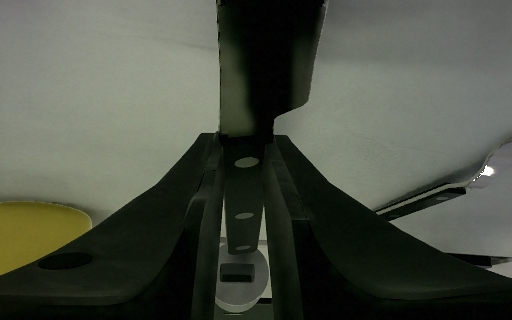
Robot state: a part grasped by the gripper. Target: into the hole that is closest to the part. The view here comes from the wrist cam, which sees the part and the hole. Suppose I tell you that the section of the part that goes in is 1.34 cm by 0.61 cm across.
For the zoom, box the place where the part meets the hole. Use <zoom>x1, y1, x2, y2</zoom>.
<zoom>180, 180, 290, 290</zoom>
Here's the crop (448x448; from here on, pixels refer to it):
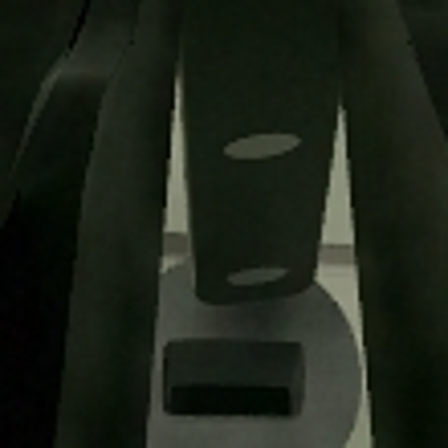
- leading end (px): (251, 279)
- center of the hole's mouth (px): (233, 378)
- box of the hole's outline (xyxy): [160, 338, 305, 418]
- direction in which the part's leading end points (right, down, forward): [-0.04, 0.40, 0.91]
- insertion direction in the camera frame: [-0.05, 0.35, 0.94]
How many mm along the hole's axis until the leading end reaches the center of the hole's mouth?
Unclear from nearly end-on: probably 0 to 12 mm. A look from the side would settle it.
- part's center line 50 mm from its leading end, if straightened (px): (264, 175)
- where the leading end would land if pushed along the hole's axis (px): (251, 281)
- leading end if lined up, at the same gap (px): (233, 376)
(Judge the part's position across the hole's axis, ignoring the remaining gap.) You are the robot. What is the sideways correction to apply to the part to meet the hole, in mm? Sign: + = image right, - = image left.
-1.9 mm
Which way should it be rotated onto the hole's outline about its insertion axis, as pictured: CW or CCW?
CW
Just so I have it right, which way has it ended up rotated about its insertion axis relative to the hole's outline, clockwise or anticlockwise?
Anticlockwise
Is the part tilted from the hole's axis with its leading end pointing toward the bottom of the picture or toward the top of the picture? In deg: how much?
down, 3°
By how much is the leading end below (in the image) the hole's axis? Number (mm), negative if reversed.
-10.6
